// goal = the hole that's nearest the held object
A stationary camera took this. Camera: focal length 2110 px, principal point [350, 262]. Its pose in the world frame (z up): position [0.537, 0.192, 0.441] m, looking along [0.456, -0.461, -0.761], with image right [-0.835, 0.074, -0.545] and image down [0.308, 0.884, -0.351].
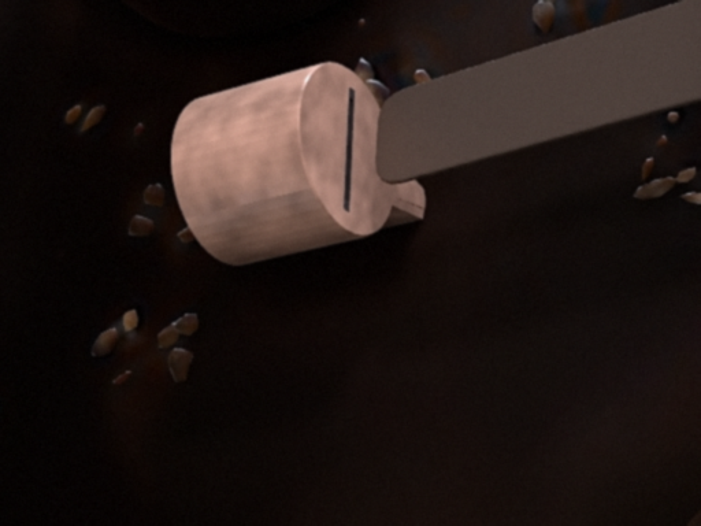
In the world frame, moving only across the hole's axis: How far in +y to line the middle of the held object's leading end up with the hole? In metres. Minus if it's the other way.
-0.0005

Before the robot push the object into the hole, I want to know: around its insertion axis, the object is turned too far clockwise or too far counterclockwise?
Too far clockwise

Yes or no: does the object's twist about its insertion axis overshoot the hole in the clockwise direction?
Yes

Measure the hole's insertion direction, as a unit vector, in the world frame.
[0.99, -0.14, 0.00]

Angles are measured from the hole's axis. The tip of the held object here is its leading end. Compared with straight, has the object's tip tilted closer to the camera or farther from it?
Closer to the camera.

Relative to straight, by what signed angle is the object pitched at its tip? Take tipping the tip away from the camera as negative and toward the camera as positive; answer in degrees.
+3°

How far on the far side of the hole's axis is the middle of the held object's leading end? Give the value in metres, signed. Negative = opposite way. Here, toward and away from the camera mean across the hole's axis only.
-0.0007

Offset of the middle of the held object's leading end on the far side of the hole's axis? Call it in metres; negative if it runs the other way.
-0.0007

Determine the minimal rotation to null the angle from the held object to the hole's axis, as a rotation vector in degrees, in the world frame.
[0, 1, -3]

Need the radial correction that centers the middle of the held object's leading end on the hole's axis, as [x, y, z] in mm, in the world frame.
[-0.1, -0.5, -0.5]
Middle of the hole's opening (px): [349, 149]
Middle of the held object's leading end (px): [377, 142]
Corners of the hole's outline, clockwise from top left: [349, 96], [353, 100], [349, 202], [344, 198]
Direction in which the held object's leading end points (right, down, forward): [-0.85, 0.22, 0.48]
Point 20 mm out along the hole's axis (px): [415, 132]
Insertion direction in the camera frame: [-0.84, 0.18, 0.51]

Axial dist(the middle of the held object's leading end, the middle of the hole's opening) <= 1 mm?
No
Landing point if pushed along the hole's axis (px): [348, 150]
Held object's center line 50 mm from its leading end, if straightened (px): [551, 98]
